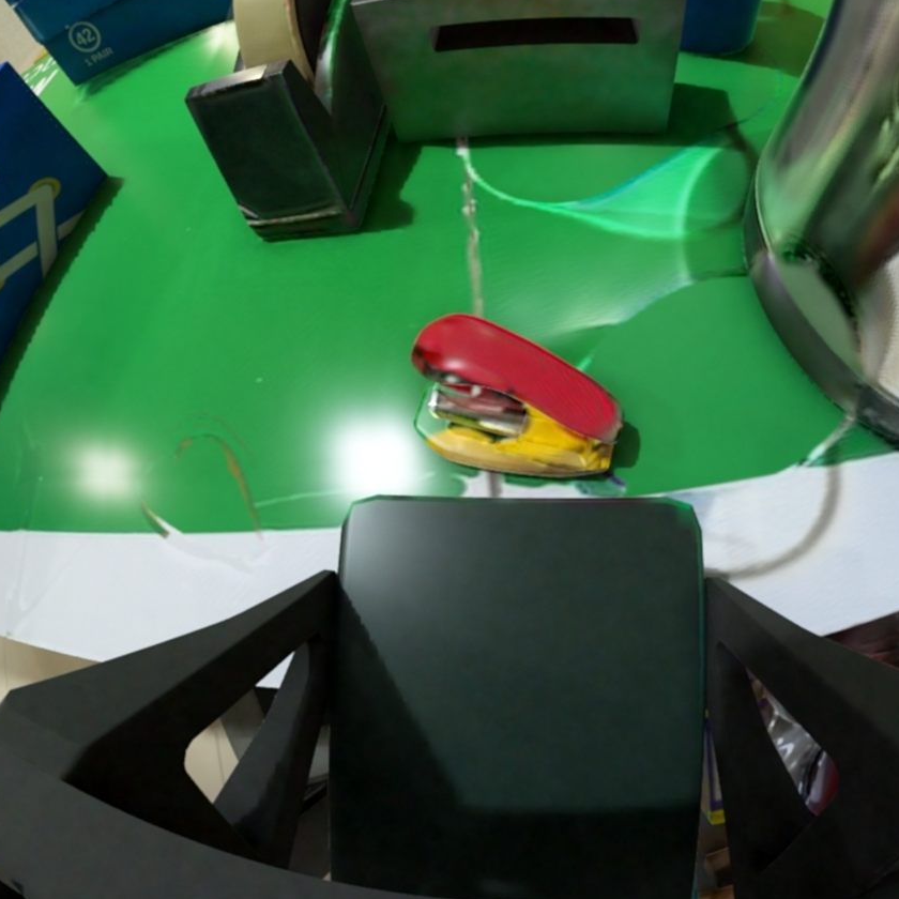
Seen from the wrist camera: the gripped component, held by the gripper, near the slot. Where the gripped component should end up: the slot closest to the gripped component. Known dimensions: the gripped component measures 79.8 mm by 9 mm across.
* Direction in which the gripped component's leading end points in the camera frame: [0.03, -0.92, 0.39]
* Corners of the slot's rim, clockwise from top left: (427, 27), (641, 18), (639, 44), (433, 52)
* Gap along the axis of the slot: 178 mm

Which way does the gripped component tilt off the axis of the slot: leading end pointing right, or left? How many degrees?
Left, 1°
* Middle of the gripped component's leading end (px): (521, 499)

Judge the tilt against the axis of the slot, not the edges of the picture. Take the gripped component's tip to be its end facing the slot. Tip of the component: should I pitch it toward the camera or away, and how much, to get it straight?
Toward, 3°

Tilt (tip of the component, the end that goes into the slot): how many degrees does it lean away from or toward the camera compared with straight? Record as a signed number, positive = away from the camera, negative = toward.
3°

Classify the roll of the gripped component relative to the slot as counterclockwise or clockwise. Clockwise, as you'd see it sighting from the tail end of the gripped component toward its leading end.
Clockwise
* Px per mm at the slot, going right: 2.5
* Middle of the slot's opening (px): (534, 31)
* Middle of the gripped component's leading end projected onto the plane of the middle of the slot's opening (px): (527, 31)
